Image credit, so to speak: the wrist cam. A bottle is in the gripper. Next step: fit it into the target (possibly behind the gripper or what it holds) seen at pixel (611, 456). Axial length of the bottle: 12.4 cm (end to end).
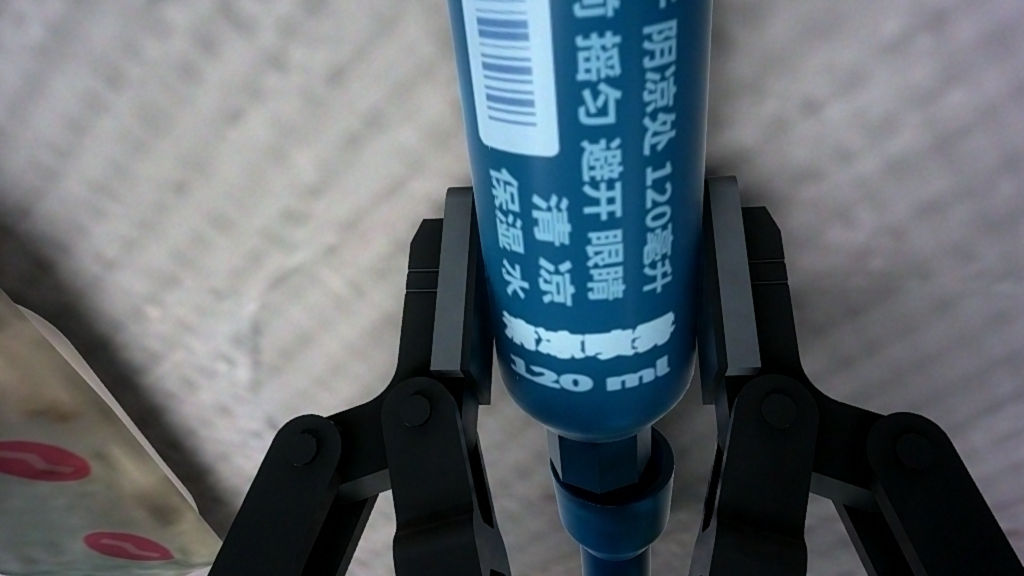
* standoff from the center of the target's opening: 3 mm
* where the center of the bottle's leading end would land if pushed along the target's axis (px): (600, 464)
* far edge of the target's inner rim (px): (609, 419)
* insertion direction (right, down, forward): [0.11, 0.83, 0.54]
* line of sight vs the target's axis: 43.6°
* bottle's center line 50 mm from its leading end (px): (590, 262)
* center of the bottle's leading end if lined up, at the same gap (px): (611, 447)

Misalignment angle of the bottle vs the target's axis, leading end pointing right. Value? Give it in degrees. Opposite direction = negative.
-0.4

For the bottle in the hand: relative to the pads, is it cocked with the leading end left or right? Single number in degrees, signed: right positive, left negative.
0.3
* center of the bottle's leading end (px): (599, 454)

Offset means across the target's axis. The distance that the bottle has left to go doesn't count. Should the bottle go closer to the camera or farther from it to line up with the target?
Farther

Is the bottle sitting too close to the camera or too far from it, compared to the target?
Too close
